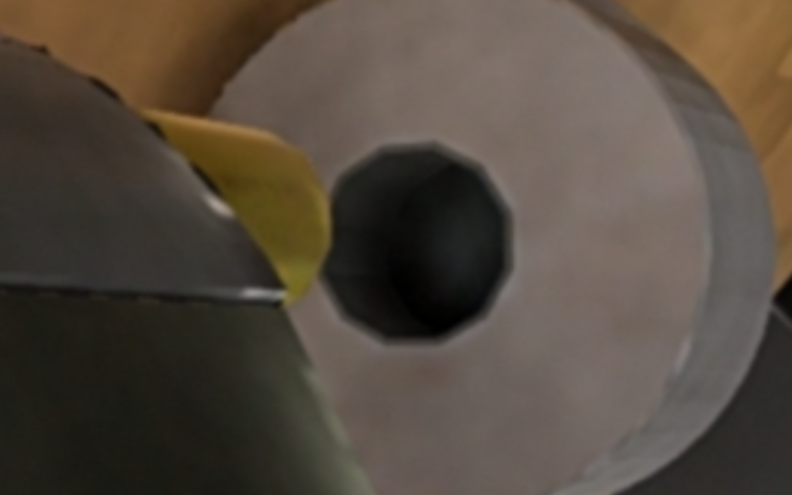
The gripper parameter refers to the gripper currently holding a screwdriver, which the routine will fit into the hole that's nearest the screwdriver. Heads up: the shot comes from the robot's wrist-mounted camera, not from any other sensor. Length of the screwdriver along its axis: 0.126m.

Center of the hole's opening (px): (410, 244)
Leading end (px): (256, 226)
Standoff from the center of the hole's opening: 41.9 mm
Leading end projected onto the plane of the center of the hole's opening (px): (449, 249)
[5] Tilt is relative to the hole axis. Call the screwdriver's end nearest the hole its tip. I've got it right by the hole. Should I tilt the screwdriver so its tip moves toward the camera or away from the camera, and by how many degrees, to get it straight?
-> Tip away from the camera, 6.7°
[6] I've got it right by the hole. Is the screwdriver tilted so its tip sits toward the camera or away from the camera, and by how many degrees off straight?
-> Tip toward the camera, 6.7°
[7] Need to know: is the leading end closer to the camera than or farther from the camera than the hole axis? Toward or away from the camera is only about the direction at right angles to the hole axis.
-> Closer
